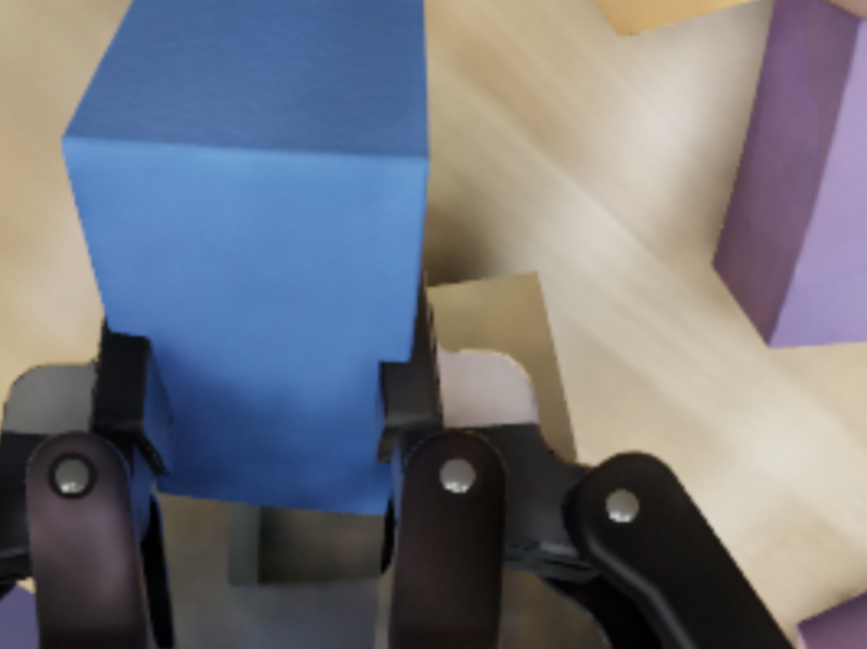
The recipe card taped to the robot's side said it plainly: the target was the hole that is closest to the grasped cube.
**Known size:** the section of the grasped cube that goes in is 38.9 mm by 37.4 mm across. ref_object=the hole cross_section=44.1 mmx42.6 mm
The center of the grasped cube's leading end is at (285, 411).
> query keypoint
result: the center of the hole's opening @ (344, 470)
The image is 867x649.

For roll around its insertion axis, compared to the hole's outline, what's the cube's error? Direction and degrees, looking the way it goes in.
Clockwise 6°
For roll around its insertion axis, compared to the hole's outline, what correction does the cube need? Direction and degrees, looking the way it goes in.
Counterclockwise 6°
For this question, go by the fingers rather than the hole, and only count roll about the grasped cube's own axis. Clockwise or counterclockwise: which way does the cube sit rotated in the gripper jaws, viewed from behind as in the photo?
Clockwise
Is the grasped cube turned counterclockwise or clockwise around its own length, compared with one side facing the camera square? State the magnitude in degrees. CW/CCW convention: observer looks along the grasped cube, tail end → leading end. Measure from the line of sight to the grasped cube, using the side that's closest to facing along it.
10 degrees clockwise
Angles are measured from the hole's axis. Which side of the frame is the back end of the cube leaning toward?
Right
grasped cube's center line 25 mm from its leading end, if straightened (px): (252, 334)
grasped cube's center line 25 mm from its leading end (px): (279, 322)
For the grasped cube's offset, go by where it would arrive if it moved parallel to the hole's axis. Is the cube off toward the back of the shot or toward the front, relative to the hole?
Toward the back
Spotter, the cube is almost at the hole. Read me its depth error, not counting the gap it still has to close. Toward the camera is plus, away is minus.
-6.5 mm
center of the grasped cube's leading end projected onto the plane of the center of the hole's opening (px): (303, 453)
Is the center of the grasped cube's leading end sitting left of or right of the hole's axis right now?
left
